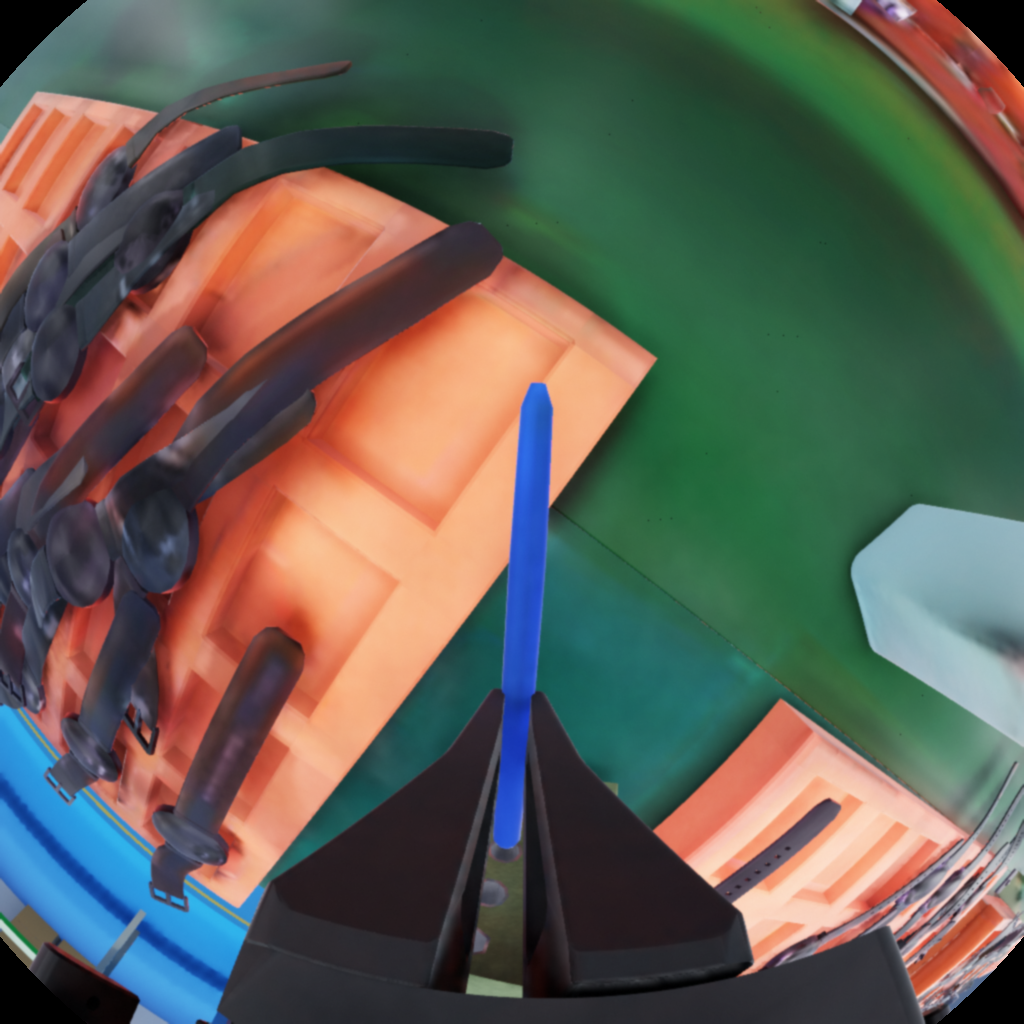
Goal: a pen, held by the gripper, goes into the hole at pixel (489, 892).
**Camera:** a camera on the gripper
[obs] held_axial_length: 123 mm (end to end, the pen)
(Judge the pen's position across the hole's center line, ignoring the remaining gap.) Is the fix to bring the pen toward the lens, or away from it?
Toward the lens, 9.2 mm.
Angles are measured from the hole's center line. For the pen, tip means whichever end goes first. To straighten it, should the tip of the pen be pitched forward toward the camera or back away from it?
The tip should be pitched forward toward the camera.
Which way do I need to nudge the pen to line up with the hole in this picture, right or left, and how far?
Left, 3.4 mm
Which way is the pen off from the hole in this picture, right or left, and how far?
Right, 3.4 mm
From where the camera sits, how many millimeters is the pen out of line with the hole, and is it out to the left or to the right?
3.4 mm, to the right
